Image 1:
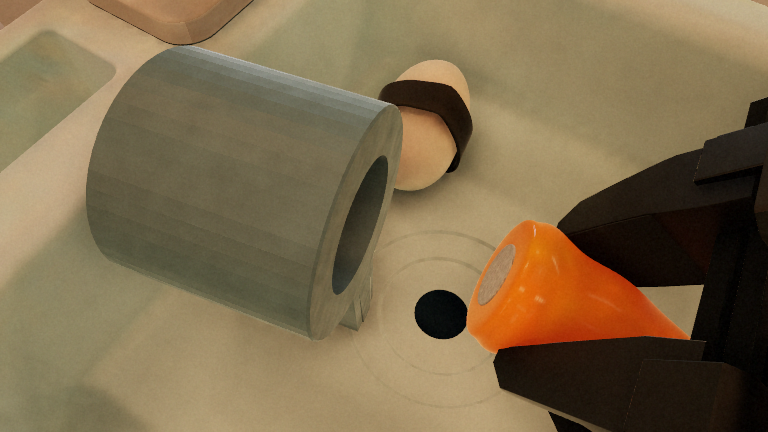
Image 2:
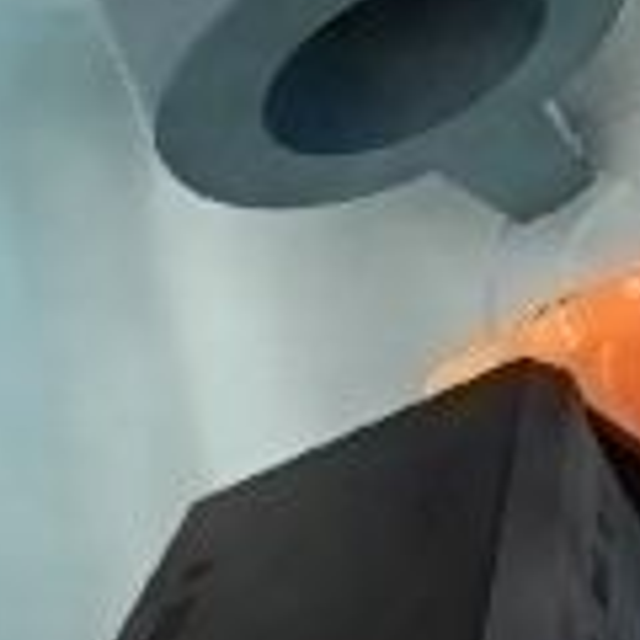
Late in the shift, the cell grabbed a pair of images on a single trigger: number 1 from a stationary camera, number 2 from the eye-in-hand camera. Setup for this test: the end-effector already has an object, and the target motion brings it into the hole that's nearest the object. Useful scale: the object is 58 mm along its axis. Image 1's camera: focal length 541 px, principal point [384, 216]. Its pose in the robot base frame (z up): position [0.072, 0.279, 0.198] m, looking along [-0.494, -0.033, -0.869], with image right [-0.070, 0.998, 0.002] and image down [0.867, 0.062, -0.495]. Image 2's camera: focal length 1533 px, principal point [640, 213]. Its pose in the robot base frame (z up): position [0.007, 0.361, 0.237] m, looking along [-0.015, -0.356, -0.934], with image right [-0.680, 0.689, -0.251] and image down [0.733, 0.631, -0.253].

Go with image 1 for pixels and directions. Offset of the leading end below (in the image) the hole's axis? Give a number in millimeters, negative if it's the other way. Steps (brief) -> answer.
Leading end at [495, 273], hole at [362, 225]
Gap along the axis ≈ 33.1 mm
Pushed straight in, it lands at [362, 228]
Its miss has a component of 3.2 px down in the image
Scale that way ≈ 4.16 px/mm
Offset = 3.2 / 4.16 = 0.8 mm
Answer: 0.8

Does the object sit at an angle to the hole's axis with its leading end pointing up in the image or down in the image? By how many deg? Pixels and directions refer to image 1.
Up, 10°

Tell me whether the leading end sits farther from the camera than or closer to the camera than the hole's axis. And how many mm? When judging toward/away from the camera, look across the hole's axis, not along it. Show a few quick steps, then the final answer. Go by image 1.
Image 1: leading end at [495, 273], hole at [362, 225]
Image 2: leading end at [543, 312], hole at [408, 65]
Let g be the gap along the axis, d the offset away from image 1's camera, and s the offset downward in image 1
s ≈ 0.8 mm
In image 1 it looks 32.8 mm out along the axis: 0.98 g + 0.21 d = 32.8
In image 2 it looks 0.6 mm across the axis (right is positive): 0.6 d - 0.8 s = 0.6
Solving: g = 33.0 mm, d = 2.1 mm
Answer: Farther, 2.1 mm

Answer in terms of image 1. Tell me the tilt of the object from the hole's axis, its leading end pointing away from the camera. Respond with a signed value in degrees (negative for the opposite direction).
-13
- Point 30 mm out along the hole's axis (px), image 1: [483, 266]
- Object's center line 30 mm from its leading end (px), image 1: [606, 334]
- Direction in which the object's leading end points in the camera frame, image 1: [-0.88, -0.48, -0.04]
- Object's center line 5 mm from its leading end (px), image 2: [565, 353]
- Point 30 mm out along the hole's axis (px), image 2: [523, 285]
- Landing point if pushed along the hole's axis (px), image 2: [417, 71]

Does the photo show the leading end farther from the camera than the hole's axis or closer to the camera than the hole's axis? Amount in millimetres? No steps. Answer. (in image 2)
Farther, 2.1 mm

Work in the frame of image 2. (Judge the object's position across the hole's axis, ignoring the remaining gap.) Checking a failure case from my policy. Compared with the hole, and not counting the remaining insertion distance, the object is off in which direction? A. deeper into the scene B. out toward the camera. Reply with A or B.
A
